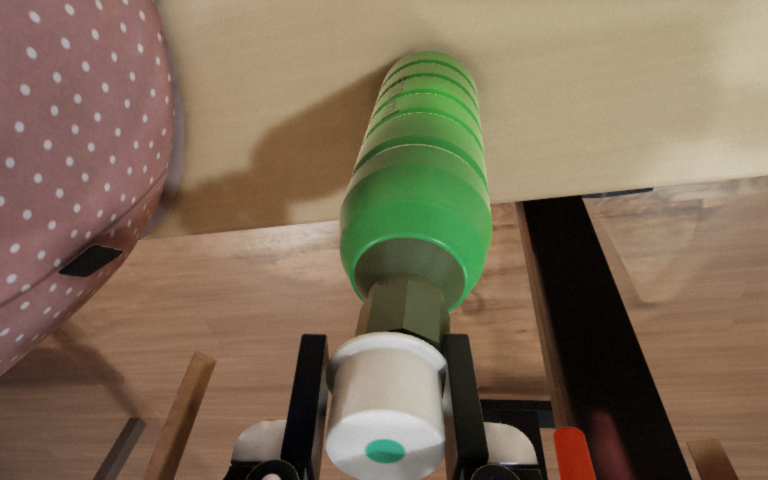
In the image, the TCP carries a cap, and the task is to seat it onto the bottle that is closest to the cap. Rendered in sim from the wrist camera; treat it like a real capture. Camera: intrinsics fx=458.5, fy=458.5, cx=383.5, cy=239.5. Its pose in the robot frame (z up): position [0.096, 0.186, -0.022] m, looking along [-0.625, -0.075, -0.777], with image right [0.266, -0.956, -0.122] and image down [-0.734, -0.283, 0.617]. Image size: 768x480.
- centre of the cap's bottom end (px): (388, 376)
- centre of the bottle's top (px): (400, 360)
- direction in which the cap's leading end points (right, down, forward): [0.05, -0.54, 0.84]
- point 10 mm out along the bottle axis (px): (396, 389)
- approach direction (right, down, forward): [0.12, -0.62, 0.78]
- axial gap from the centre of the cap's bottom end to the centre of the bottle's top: 6 mm
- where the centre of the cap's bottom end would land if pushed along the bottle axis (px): (390, 360)
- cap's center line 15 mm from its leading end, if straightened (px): (381, 424)
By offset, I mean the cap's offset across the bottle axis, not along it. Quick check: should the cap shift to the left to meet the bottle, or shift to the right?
It should shift to the right.
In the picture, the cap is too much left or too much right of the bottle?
Too much left
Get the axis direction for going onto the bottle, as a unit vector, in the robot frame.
[0.00, 0.00, -1.00]
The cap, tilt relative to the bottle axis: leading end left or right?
left
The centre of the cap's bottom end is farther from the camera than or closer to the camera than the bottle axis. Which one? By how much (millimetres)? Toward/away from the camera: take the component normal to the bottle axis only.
1 mm farther
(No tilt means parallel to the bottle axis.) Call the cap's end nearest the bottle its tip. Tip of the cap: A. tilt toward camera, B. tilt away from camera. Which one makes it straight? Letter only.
A
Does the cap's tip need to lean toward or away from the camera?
It needs to lean toward the camera.
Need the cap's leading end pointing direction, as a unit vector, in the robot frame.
[-0.12, 0.04, -0.99]
